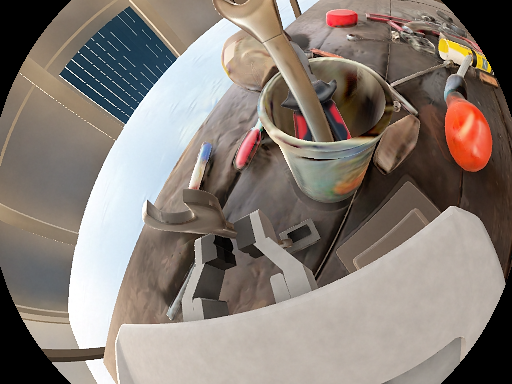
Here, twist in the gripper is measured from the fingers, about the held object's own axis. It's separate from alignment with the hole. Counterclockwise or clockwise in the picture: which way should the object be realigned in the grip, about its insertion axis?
counterclockwise
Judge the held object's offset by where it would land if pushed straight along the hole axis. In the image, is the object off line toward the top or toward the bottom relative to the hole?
Toward the bottom
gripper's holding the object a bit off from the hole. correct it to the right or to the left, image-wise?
to the right
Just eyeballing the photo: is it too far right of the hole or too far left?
It's too far left.
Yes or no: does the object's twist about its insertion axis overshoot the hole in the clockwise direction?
Yes
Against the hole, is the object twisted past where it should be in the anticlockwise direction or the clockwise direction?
clockwise
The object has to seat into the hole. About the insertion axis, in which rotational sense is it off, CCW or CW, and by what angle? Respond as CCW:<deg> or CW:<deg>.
CW:9.5
